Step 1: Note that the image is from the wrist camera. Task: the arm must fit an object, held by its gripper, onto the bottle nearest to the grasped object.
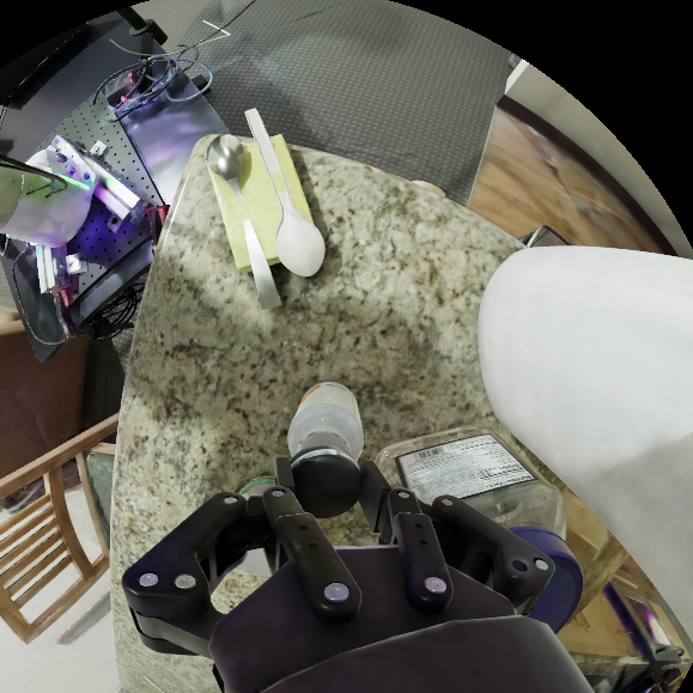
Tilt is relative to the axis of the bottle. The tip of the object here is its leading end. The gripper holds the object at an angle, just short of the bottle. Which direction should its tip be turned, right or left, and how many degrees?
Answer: Right, 11 degrees
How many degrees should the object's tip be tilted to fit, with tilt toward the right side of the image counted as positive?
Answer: 11°
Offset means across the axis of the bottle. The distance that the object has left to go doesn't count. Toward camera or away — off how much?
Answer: 3 mm away from the camera.
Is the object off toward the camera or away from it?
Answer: away
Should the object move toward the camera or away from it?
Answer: toward
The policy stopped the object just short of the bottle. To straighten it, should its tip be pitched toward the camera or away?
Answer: Its tip should be pitched away from the camera.
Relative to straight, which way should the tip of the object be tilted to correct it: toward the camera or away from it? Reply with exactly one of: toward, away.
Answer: away
